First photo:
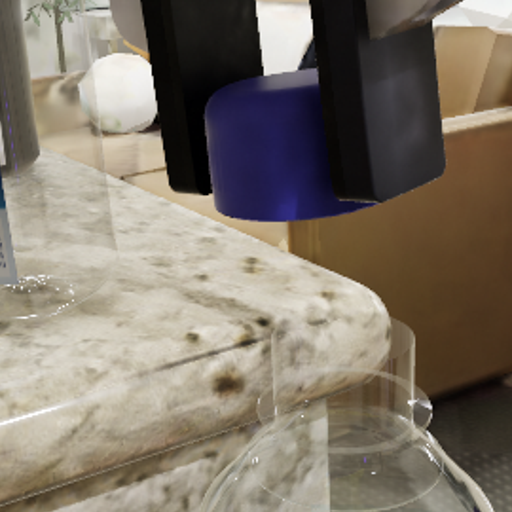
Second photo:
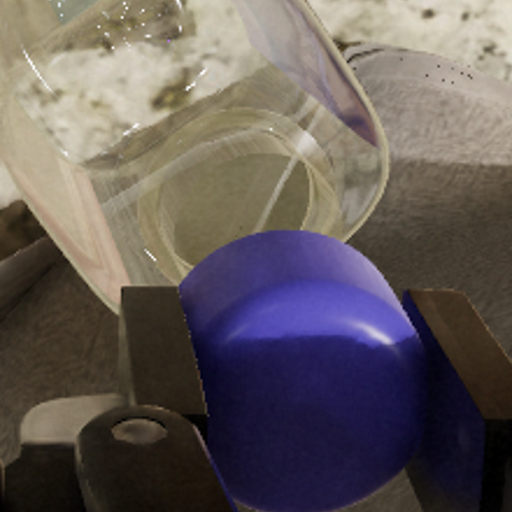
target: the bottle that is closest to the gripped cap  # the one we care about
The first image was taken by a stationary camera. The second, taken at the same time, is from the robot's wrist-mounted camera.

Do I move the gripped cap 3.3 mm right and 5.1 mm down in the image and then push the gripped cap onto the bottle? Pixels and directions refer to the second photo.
Not yet. That move goes the wrong way. Swing the gripped cap's back end 4 degrees right, pivoting on its leading end. Move the gripped cap 3.3 mm right and 5.1 mm up in the image. Then guide it straight on.
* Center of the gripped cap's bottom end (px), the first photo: (305, 196)
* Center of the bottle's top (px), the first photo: (341, 335)
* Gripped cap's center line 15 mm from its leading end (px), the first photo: (296, 109)
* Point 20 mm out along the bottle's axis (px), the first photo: (339, 230)
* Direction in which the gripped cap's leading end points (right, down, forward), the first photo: [0.14, 0.95, 0.29]
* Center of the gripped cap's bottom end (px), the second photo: (279, 342)
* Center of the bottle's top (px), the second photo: (259, 236)
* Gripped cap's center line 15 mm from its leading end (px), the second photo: (301, 395)
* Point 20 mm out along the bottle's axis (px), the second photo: (293, 285)
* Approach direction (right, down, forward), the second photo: [-0.10, -0.30, 0.95]
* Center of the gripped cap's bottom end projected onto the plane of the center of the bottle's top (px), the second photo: (235, 269)
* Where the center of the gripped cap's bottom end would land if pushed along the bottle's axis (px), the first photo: (310, 341)
